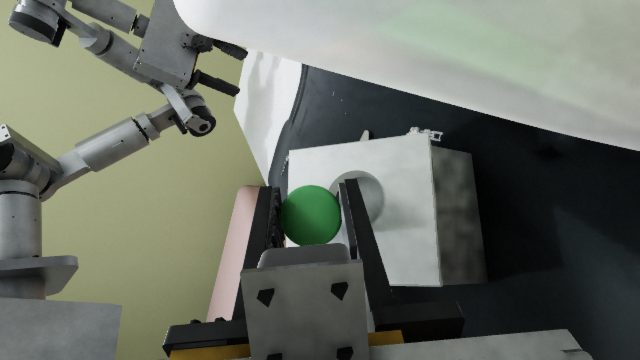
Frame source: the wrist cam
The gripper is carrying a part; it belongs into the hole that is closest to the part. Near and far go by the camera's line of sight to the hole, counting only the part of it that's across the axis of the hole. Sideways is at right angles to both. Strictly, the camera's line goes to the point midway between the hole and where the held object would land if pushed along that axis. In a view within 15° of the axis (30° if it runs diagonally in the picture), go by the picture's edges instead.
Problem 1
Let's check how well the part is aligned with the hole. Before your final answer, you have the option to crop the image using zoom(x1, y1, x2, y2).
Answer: zoom(200, 110, 430, 340)
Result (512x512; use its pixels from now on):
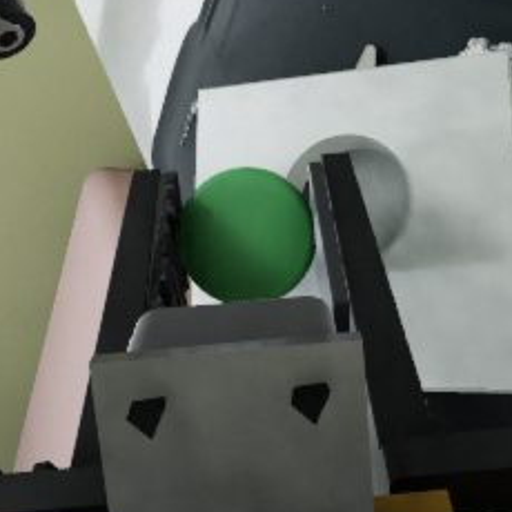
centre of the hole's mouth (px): (343, 198)
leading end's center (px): (250, 228)
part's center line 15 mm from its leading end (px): (248, 233)
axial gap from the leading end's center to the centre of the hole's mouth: 10 mm
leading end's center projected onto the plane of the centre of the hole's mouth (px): (264, 234)

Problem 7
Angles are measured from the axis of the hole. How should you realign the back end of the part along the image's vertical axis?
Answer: Tilt it up

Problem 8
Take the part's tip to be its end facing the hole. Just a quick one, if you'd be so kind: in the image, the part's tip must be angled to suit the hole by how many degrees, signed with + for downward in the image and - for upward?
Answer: +2°

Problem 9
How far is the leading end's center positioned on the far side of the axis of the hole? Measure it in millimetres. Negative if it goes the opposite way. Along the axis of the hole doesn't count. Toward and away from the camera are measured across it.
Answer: 15

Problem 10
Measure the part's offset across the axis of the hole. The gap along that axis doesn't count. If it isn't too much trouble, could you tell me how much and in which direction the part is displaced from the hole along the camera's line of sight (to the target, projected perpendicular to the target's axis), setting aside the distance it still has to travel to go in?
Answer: 15 mm away from the camera

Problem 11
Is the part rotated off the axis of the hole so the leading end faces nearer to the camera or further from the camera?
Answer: further

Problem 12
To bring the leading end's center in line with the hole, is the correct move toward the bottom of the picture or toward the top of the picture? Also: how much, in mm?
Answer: 19 mm up

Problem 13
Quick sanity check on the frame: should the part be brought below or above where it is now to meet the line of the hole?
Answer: Above

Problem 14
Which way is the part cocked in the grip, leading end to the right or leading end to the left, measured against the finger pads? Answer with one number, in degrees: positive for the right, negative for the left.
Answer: 1
